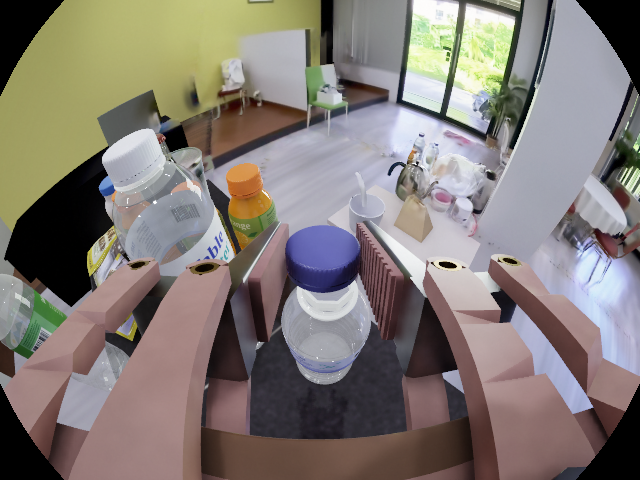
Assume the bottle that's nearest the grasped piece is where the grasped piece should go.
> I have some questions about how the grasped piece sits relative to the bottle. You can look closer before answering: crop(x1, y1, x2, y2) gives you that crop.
crop(270, 220, 380, 330)
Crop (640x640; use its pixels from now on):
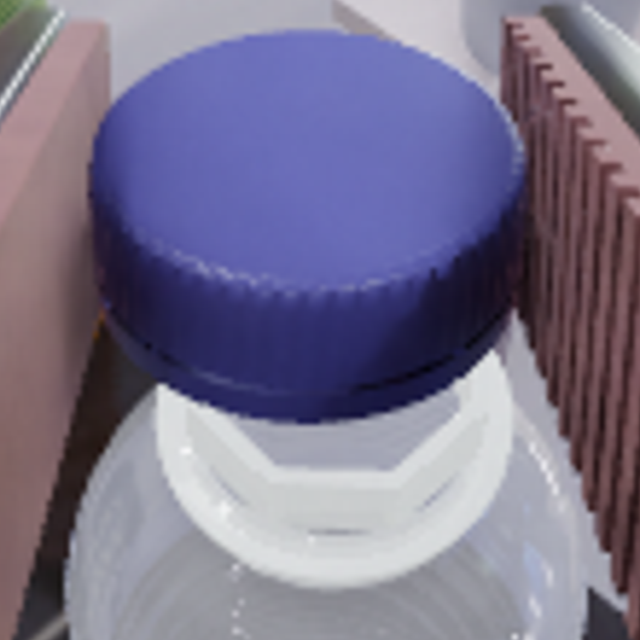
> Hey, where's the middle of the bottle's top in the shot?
(337, 351)
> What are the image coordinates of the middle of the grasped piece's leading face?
(307, 267)
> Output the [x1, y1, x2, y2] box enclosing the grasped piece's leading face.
[96, 142, 518, 424]
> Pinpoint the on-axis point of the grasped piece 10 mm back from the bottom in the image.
(307, 160)
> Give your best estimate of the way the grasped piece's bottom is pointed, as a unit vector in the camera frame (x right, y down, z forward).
[0.01, 0.81, 0.58]
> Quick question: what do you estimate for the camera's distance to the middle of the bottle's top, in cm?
11.4 cm
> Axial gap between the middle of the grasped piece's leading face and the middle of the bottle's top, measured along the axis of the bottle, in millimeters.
12 mm
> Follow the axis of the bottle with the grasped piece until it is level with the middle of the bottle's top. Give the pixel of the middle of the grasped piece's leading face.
(306, 349)
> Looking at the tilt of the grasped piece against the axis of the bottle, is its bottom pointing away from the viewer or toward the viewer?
toward
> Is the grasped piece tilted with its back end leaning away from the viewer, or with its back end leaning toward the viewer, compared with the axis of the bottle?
away
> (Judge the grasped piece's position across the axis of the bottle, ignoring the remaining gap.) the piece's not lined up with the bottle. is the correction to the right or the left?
to the right
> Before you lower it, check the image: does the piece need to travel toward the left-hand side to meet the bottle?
No
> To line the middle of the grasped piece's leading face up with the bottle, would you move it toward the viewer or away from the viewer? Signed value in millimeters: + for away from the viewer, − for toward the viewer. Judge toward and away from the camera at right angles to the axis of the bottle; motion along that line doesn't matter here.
0
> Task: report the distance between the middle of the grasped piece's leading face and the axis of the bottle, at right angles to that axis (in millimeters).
3 mm
